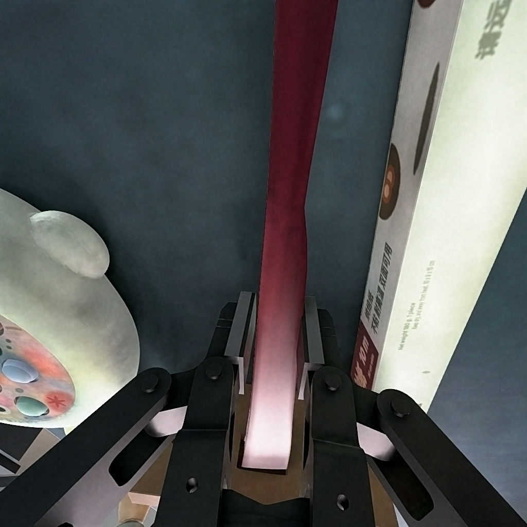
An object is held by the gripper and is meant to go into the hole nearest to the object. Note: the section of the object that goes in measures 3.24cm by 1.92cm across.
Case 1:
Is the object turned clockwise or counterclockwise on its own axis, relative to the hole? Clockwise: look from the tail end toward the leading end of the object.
Counterclockwise
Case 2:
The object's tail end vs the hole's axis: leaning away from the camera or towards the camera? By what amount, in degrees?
1° towards
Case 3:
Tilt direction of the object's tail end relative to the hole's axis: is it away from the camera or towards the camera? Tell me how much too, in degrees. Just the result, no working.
1° towards
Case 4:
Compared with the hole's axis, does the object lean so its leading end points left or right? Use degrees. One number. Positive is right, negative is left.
+3
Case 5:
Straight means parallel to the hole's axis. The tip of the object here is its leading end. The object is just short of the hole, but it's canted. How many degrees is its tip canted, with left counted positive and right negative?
-3°
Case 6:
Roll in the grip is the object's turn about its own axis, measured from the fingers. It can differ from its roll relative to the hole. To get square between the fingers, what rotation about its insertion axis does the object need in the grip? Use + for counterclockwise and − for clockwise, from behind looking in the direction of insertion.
-3°
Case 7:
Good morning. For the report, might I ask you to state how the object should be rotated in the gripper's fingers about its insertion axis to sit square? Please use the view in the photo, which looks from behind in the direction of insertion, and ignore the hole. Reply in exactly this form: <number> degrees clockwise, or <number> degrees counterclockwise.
3 degrees clockwise
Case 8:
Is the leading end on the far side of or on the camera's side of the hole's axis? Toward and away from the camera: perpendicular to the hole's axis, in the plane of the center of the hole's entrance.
Camera's side
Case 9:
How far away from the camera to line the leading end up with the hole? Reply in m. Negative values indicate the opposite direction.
+0.0017
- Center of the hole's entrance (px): [263, 453]
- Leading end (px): [264, 453]
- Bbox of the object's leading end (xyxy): [241, 438, 286, 470]
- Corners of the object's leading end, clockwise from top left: [243, 438], [285, 440], [286, 470], [241, 467]
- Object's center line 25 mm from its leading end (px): [265, 437]
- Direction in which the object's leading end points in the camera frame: [-0.04, 0.84, 0.55]
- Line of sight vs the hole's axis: 23°
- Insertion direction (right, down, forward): [-0.09, 0.84, 0.54]
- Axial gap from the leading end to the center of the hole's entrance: 0.0044 m
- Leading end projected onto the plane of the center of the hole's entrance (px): [263, 456]
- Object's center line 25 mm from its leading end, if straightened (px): [267, 437]
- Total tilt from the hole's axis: 3°
